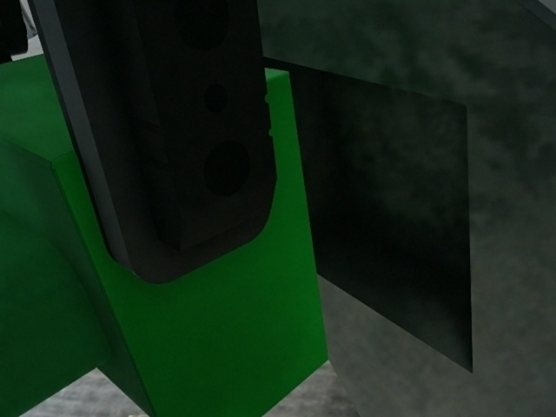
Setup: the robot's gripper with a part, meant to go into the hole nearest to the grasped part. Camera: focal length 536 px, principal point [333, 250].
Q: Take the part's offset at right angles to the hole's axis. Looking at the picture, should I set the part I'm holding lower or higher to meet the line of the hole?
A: lower
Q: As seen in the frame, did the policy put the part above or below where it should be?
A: Above
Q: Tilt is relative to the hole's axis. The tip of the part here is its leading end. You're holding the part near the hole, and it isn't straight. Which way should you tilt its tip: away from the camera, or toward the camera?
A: toward
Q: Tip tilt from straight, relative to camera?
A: 10° away from the camera.
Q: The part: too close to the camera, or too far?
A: Too far
